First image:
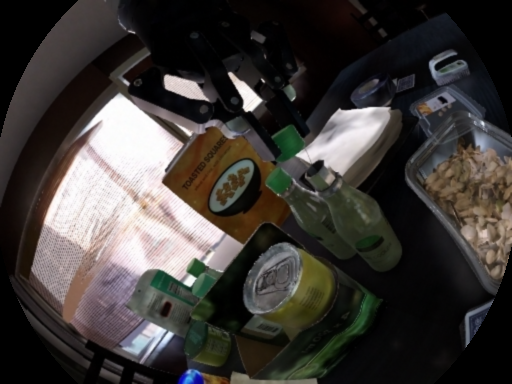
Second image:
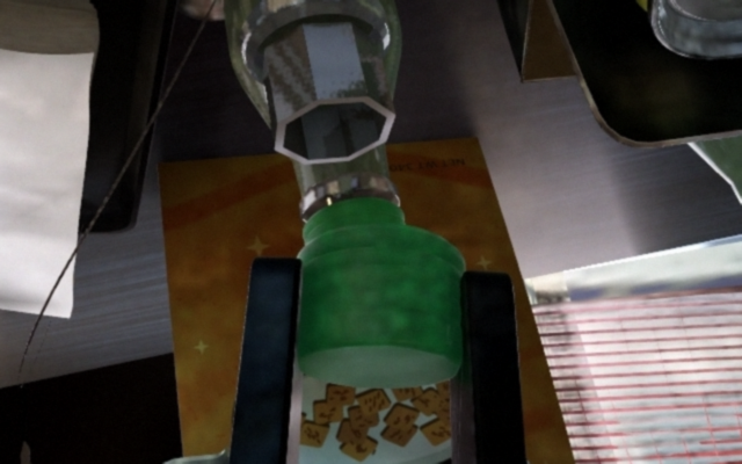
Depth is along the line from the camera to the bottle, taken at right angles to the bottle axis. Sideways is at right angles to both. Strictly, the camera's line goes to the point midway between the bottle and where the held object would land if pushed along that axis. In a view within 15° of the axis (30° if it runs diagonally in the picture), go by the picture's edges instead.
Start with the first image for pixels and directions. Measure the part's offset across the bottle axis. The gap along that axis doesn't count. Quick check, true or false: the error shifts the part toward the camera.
False
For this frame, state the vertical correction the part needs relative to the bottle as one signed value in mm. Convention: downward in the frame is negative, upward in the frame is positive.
+4.2 mm
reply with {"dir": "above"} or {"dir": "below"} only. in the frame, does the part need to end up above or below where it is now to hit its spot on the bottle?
{"dir": "above"}
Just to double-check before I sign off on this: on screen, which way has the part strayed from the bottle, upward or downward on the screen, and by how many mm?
Downward, 4.2 mm
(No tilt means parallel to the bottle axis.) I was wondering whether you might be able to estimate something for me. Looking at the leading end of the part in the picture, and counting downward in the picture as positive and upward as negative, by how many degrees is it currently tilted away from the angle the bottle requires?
+12°
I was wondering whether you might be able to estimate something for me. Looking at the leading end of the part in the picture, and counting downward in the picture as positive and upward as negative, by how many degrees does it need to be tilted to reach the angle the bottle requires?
-12°
